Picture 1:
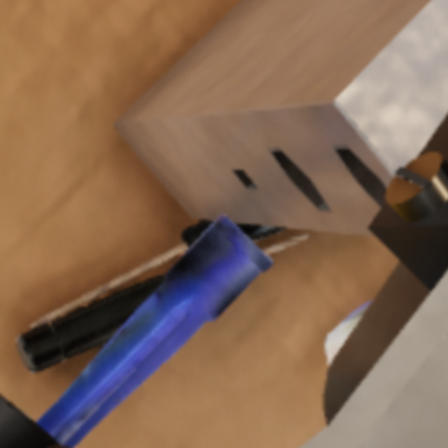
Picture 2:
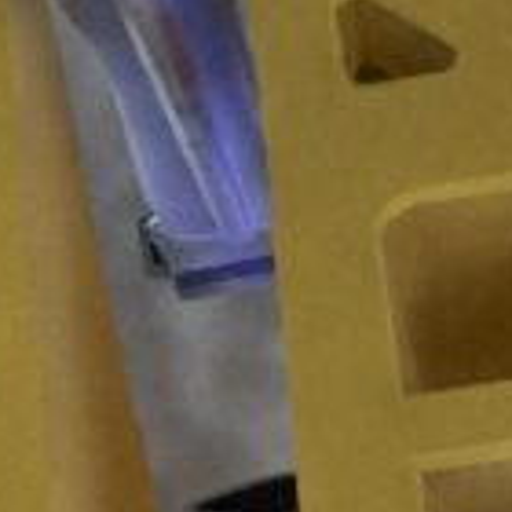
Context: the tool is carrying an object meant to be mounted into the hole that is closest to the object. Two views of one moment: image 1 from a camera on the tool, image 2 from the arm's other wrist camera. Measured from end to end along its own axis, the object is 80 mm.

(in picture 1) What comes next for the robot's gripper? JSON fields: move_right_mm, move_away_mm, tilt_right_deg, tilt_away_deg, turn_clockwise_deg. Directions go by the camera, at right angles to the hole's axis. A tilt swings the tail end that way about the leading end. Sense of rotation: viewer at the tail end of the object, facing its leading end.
{"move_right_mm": -0.3, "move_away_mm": 2.0, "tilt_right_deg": 1, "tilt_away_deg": -17, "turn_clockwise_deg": 0}
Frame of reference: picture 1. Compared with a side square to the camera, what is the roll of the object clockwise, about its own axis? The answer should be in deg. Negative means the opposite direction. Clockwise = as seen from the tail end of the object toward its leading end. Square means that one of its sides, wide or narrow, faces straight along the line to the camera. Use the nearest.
19
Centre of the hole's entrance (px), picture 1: [300, 180]
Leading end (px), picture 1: [248, 237]
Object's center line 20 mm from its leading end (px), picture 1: [161, 327]
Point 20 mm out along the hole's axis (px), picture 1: [219, 265]
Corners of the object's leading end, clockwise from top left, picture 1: [222, 212], [270, 258], [275, 263], [226, 216]
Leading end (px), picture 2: [259, 266]
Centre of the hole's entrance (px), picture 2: [241, 235]
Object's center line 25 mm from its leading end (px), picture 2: [217, 165]
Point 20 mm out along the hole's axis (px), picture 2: [252, 239]
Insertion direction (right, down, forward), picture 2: [0.09, 0.03, 1.00]
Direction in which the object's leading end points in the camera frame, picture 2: [0.22, 0.29, 0.93]
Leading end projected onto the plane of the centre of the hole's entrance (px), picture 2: [251, 262]
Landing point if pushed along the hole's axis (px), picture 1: [305, 178]
